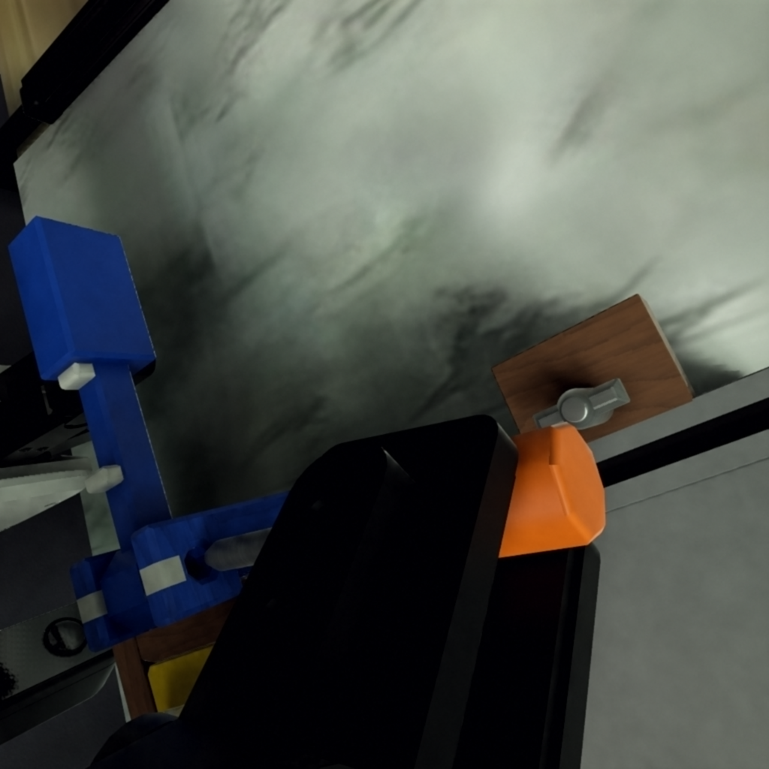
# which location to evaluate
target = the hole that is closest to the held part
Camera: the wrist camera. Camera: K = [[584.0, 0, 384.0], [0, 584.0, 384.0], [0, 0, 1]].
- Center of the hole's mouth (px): (202, 561)
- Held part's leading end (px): (209, 557)
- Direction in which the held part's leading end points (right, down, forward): [-0.78, 0.29, 0.56]
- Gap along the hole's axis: 2 mm
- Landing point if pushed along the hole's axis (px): (203, 560)
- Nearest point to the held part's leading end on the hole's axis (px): (208, 558)
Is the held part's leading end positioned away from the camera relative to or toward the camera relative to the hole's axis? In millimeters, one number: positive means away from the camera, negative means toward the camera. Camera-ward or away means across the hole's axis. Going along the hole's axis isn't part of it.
0
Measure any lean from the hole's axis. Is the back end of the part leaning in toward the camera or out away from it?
toward
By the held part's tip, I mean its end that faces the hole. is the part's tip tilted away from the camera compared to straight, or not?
yes
